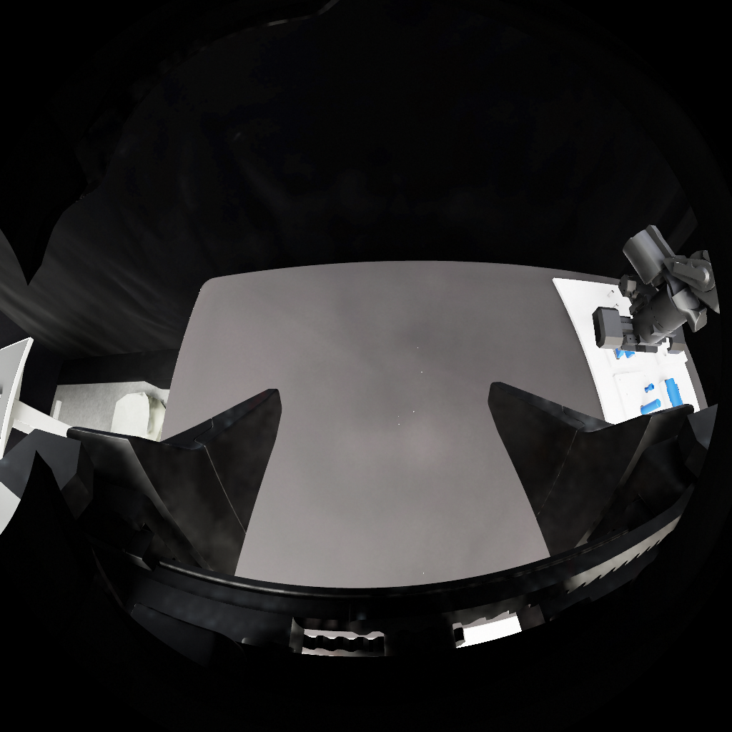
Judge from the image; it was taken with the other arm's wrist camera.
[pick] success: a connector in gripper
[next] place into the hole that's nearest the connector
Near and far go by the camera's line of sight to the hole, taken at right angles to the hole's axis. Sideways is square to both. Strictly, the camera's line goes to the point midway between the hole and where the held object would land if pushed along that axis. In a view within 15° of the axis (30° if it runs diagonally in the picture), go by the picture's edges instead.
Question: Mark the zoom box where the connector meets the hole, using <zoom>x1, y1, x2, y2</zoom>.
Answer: <zoom>570, 310, 670, 410</zoom>
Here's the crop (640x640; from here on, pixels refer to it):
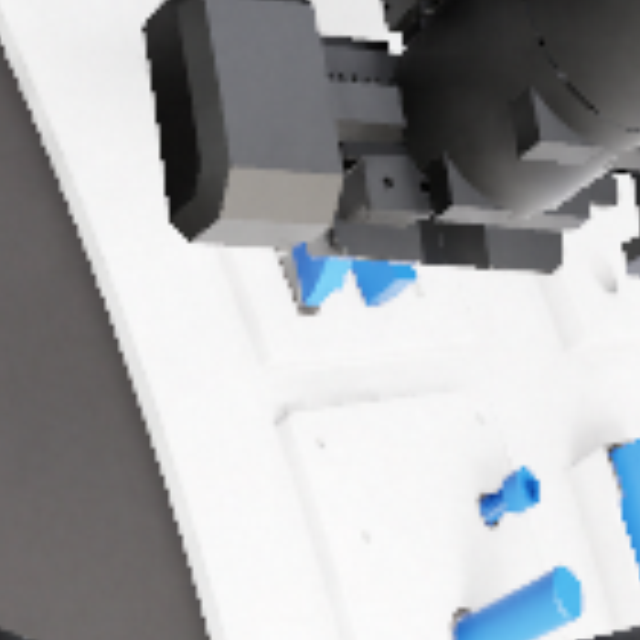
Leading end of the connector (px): (307, 277)
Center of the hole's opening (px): (296, 278)
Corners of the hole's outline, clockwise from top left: (277, 249), (292, 248), (314, 307), (300, 308)
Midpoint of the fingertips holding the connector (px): (324, 243)
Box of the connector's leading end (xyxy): [291, 250, 322, 304]
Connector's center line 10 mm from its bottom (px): (320, 259)
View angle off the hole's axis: 54 deg
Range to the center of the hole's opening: 60.9 cm
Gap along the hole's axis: 5.2 mm
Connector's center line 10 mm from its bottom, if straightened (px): (327, 260)
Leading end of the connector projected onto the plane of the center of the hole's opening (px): (296, 285)
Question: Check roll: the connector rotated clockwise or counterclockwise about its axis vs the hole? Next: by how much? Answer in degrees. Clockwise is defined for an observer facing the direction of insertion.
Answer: Unclear from this view: probably between 42 deg clockwise and 9 deg clockwise. I'd look again from closer, or from another side.
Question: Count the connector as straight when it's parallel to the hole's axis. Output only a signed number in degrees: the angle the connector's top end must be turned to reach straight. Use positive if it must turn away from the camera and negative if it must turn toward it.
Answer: 13
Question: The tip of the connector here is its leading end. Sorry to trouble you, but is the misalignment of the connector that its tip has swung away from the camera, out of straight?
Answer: Yes
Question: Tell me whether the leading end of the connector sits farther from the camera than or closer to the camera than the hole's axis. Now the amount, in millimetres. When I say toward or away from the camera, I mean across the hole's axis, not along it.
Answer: Can't tell exactly from this view: somewhere between 7.0 mm closer and 5.0 mm farther. I'd look again from closer, or from another side.
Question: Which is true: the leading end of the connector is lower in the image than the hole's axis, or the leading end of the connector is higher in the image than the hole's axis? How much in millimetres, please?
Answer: Lower, 1.9 mm
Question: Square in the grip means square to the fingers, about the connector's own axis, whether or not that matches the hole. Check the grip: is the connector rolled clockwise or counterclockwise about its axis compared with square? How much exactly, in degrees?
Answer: Can't tell exactly from this view: somewhere between 21 deg clockwise and 12 deg counterclockwise. I'd look again from closer, or from another side.
